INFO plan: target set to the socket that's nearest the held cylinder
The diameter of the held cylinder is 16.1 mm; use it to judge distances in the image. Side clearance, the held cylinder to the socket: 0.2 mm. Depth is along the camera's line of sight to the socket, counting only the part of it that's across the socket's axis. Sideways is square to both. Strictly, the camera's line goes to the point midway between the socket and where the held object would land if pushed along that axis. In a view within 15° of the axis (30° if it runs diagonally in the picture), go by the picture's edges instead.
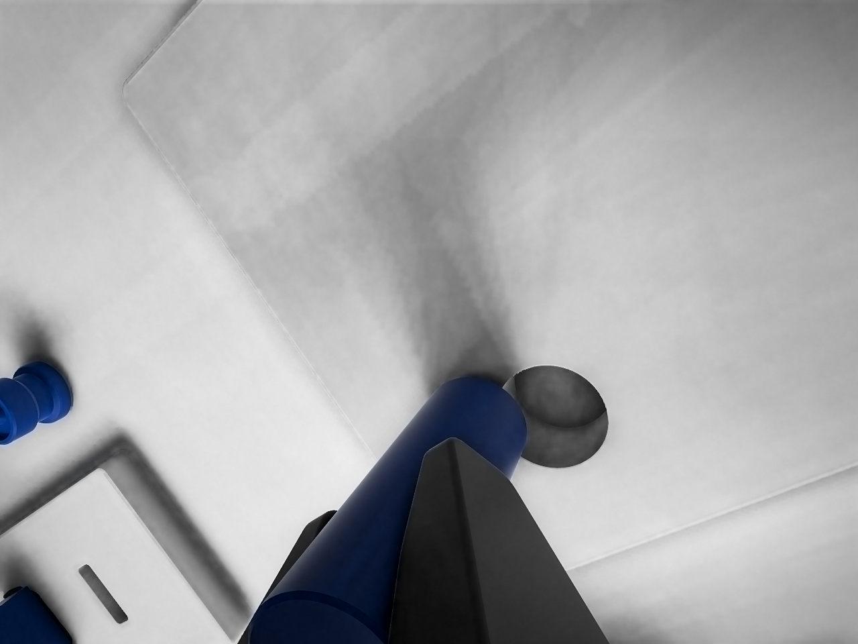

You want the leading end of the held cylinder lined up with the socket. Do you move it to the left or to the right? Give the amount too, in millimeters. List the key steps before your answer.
Leading end at (475, 425), socket at (550, 418)
Gap along the axis ≈ 2.9 mm
Pushed straight in, it lands at (480, 416)
Its miss has a component of 63.9 px to the left
Scale that way ≈ 6.58 px/mm
Offset = 63.9 / 6.58 = 9.7 mm
So: Right, 9.7 mm
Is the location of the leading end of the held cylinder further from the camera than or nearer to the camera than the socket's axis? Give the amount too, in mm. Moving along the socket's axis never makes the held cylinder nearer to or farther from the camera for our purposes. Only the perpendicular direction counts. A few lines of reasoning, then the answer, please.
Leading end at (475, 425), socket at (550, 418)
Gap along the axis ≈ 2.9 mm
Pushed straight in, it lands at (480, 416)
Its miss has a component of 29.9 px further from the camera
Scale that way ≈ 5.7 px/mm
Offset = 29.9 / 5.7 = 5.2 mm
So: Further, 5.2 mm
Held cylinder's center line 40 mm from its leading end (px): (369, 600)
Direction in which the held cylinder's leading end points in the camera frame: [0.33, -0.30, 0.90]
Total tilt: 1 degree
